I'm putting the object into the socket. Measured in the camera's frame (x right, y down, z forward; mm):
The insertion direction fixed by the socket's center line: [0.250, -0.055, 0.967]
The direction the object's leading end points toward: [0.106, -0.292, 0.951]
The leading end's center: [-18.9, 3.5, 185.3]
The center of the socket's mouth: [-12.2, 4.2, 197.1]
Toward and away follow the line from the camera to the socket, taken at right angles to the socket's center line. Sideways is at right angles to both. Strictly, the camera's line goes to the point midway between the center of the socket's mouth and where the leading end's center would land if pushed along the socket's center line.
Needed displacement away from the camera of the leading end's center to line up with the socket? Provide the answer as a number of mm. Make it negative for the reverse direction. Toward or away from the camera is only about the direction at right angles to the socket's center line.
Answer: -3.2

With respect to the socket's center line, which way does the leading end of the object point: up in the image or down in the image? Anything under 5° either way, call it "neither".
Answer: Up

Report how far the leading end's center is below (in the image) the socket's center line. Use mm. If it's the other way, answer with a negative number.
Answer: -2.2
